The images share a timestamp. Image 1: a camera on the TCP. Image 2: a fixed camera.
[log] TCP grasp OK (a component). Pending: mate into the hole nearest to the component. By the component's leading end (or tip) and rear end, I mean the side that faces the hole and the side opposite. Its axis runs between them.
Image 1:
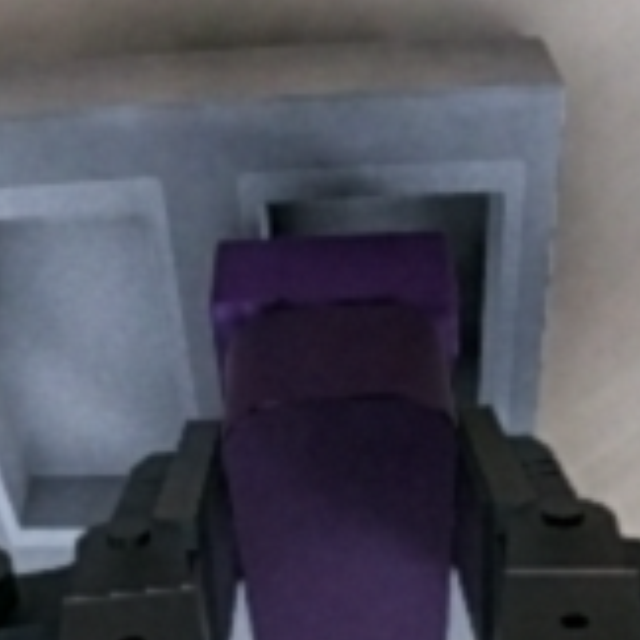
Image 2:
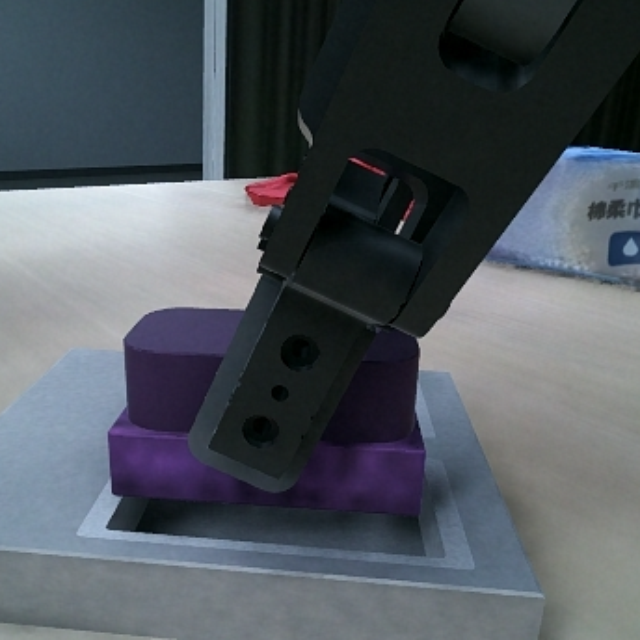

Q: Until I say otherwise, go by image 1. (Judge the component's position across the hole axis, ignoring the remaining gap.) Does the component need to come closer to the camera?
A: Yes.

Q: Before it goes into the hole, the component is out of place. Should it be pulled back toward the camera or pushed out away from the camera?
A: Pulled back

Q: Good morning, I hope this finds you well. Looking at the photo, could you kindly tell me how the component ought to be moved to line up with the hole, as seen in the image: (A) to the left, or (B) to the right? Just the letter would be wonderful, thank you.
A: B

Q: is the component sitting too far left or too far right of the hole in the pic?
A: too far left
